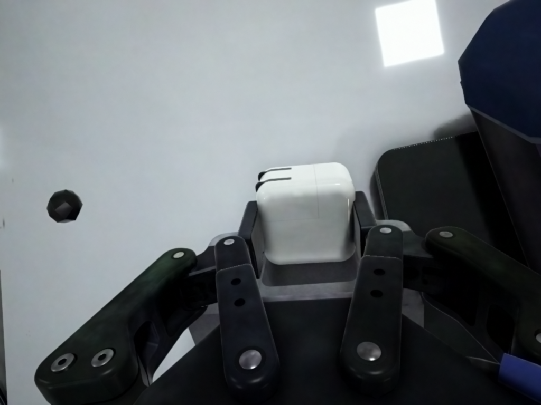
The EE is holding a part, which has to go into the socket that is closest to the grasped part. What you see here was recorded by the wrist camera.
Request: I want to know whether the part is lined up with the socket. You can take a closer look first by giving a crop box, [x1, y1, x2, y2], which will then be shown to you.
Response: [230, 140, 400, 310]
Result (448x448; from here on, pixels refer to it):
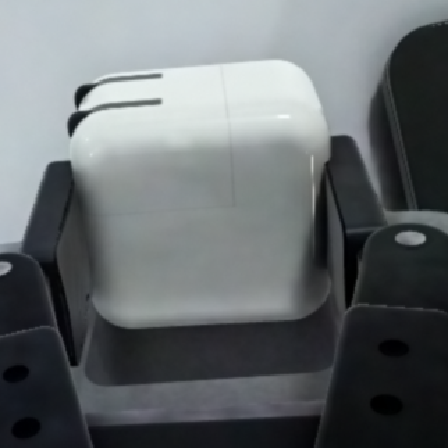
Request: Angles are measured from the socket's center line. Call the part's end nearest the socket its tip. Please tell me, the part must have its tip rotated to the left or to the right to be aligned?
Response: To the right.
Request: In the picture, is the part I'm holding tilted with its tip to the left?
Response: Yes
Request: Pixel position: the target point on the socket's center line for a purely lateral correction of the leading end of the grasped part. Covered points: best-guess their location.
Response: (208, 319)
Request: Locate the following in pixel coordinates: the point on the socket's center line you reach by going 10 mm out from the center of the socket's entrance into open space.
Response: (202, 284)
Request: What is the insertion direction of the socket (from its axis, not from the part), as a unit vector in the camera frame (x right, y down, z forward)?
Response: [0.19, 0.89, 0.42]
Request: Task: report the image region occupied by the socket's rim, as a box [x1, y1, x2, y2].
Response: [80, 271, 344, 388]
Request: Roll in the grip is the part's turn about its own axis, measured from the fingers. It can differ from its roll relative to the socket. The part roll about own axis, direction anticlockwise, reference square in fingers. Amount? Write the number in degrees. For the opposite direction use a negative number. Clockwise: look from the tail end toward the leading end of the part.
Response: +1
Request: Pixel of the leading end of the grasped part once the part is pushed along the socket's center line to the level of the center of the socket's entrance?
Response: (210, 299)
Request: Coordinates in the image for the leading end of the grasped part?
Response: (209, 292)
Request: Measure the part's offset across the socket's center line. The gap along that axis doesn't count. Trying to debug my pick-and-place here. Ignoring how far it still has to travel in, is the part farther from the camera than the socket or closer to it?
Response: Farther
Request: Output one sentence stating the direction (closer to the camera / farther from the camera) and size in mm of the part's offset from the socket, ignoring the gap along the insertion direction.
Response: The part is 9 mm farther from the camera.
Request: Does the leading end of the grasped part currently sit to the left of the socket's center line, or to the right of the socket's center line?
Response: Right
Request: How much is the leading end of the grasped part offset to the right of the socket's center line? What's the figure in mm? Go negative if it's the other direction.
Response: +1
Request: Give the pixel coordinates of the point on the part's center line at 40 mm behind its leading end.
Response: (195, 112)
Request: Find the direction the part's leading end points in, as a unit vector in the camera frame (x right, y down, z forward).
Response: [0.12, 0.89, 0.45]
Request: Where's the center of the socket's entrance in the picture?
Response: (209, 327)
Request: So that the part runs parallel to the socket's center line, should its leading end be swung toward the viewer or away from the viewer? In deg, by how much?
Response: Toward, 1°
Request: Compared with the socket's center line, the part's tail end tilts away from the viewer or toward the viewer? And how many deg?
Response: Toward, 1°
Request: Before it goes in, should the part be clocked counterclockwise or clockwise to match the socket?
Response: clockwise
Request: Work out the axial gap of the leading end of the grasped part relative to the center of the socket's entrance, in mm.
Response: 2 mm
